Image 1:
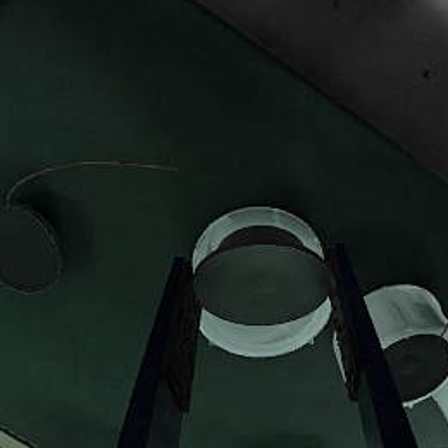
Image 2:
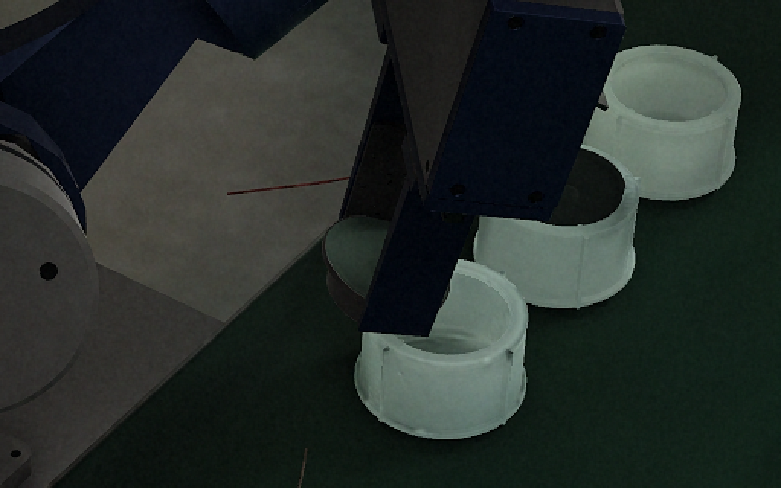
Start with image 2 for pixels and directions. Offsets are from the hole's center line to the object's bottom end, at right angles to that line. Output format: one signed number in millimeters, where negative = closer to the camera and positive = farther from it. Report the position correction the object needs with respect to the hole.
3

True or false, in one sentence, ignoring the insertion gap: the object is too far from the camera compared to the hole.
False, it is not too far from the camera.

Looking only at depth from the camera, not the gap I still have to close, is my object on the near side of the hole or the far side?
It's on the near side.

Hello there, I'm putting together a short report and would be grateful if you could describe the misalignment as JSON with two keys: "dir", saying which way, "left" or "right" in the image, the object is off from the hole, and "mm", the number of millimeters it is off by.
{"dir": "left", "mm": 30}

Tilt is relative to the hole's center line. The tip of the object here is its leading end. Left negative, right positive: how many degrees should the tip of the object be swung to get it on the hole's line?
21.2°

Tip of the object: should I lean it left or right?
Right.
